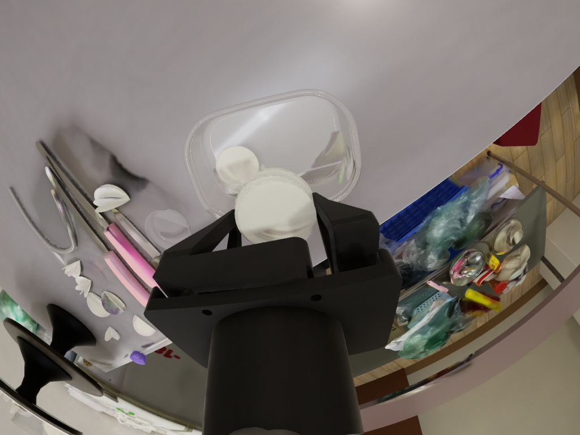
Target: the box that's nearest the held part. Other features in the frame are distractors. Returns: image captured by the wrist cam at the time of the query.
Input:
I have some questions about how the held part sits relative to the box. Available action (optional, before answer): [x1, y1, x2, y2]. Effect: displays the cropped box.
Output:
[120, 50, 390, 320]
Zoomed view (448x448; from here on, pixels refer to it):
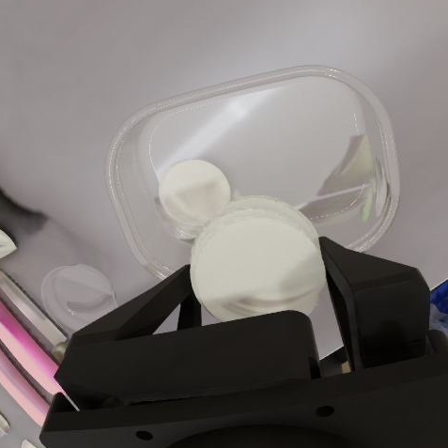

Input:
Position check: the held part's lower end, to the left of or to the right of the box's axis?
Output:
Right

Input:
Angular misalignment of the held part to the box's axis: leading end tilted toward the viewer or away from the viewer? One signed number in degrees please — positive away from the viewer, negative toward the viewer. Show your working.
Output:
If it were straight, the held part would be seen about 27° from end-on
It's seen about 23° from end-on
Its back end leans 27 - 23 = 4° toward the viewer, so its leading end points away from the viewer
Answer: 4

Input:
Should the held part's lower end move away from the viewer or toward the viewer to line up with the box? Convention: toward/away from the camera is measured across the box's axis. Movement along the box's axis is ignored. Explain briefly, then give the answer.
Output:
Leading end at (258, 248), box at (250, 188)
Gap along the axis ≈ 14.6 mm
Pushed straight in, it lands at (259, 234)
Its miss has a component of 44.9 px away from the viewer
Scale that way ≈ 1.93 px/mm
Offset = 44.9 / 1.93 = 23.3 mm
Answer: Toward
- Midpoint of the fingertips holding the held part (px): (257, 262)
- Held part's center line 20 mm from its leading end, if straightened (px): (257, 269)
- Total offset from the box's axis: 24.3 mm
